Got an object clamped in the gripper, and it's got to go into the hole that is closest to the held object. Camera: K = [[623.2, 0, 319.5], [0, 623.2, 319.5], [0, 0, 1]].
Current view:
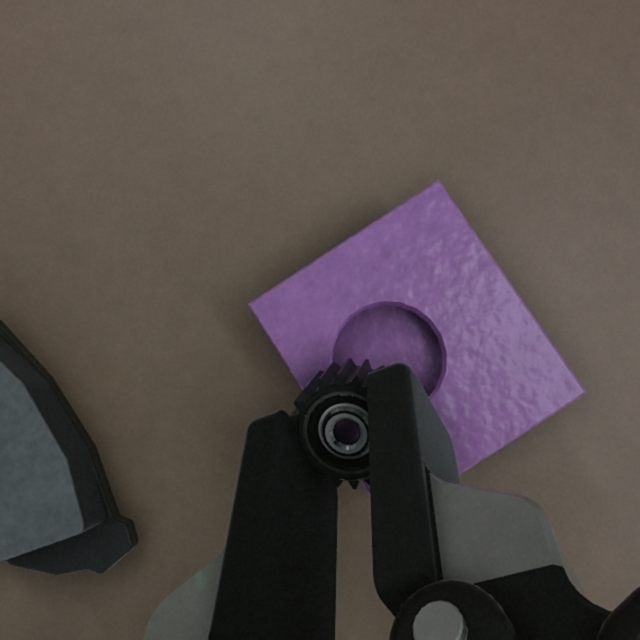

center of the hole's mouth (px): (388, 358)
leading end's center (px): (358, 410)
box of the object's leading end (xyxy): [304, 357, 413, 461]
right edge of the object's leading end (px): (414, 413)
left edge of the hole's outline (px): (329, 359)
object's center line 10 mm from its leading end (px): (347, 431)
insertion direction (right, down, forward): [0.07, 0.09, 0.99]
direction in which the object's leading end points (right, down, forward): [0.24, -0.21, 0.95]
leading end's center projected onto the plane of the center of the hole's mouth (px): (358, 408)
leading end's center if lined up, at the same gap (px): (389, 358)
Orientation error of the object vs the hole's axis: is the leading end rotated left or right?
right
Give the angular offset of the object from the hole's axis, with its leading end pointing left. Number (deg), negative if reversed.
-10
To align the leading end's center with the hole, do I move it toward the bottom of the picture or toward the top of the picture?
up
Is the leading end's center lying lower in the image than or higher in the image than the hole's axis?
lower
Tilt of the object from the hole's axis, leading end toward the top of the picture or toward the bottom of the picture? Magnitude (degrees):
up, 17 degrees
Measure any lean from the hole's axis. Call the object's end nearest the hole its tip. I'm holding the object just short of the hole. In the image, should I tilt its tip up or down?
Down
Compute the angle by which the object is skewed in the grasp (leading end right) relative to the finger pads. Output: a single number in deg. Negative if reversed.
0
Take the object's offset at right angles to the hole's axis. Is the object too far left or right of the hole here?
left
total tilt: 20 degrees
